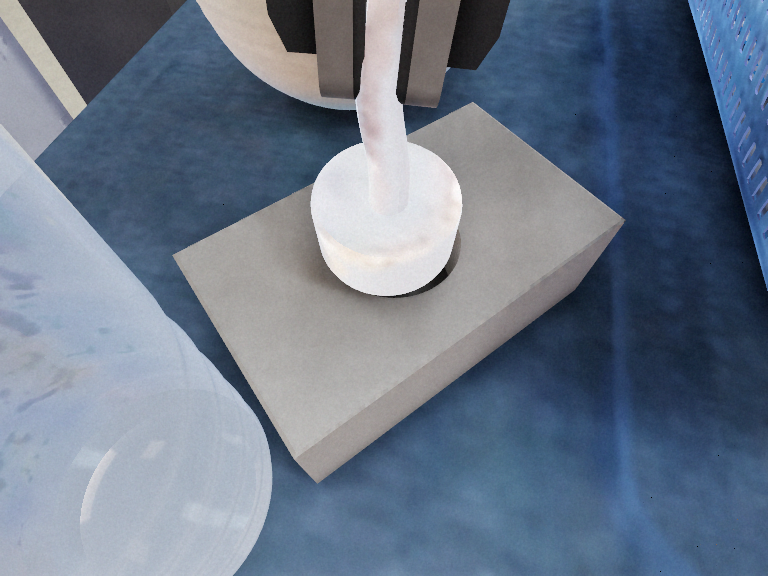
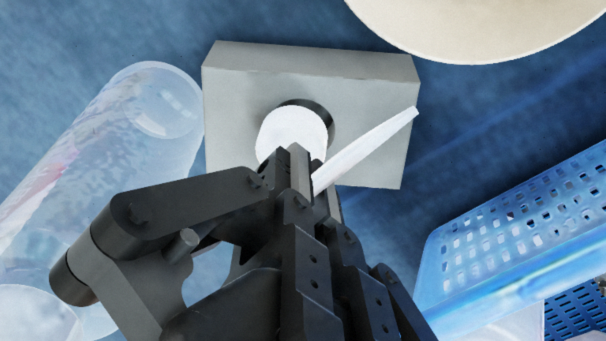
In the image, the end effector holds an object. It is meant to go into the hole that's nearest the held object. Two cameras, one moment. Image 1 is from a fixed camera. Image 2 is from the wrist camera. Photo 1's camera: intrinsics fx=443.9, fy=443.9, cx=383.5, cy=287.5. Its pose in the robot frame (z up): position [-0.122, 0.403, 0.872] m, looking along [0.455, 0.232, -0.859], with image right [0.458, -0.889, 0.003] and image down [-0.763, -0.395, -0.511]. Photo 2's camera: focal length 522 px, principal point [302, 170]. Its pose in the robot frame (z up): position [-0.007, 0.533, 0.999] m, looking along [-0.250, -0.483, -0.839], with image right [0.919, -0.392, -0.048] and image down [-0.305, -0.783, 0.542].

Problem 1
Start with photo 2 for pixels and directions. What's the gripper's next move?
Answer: Tilt the object's rear end 3° right and 4° to the near side, pivoting on its leading end. Shift the object 0.0025 m right. Then push it straight in.
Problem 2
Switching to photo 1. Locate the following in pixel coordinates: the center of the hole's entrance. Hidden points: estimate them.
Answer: [393, 239]
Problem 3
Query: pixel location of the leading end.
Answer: [386, 238]
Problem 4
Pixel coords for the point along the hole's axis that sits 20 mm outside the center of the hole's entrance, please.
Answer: [396, 179]
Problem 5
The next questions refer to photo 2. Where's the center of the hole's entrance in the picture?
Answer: [300, 130]
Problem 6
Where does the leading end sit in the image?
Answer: [294, 133]
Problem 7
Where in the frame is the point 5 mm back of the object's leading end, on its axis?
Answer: [293, 139]
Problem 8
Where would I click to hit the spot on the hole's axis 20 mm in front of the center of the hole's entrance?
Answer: [297, 152]
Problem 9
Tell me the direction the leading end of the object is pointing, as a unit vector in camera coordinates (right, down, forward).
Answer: [0.11, -0.60, 0.79]
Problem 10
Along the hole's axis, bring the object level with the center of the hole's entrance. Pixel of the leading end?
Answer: [294, 130]
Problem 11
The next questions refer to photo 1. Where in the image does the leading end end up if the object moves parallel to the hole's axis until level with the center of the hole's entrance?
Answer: [386, 245]
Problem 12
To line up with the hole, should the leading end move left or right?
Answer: right
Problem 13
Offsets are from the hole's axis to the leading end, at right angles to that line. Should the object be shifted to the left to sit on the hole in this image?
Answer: No
